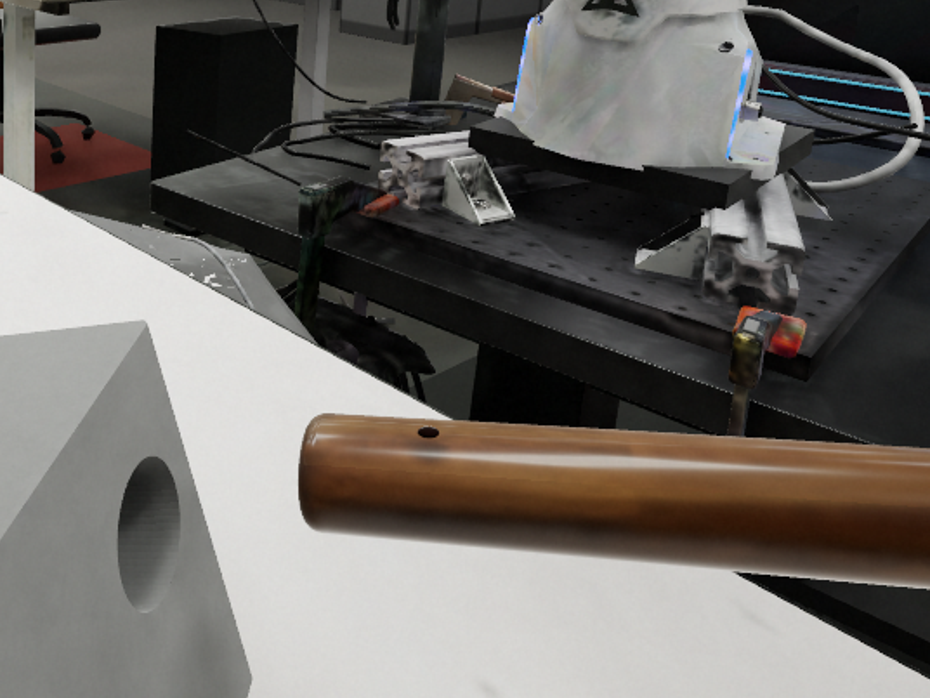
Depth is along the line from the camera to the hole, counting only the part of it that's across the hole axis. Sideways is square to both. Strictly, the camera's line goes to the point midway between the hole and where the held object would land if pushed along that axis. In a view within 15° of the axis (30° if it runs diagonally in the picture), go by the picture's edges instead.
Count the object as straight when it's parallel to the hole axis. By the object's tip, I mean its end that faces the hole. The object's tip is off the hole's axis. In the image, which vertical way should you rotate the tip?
Down

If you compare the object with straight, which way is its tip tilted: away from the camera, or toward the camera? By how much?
Toward the camera, 4 degrees

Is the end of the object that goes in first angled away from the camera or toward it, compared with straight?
toward

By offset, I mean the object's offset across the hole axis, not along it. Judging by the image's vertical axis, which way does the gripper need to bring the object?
Down

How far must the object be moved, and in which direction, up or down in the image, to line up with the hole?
6.7 mm down

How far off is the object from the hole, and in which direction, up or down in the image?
6.7 mm up
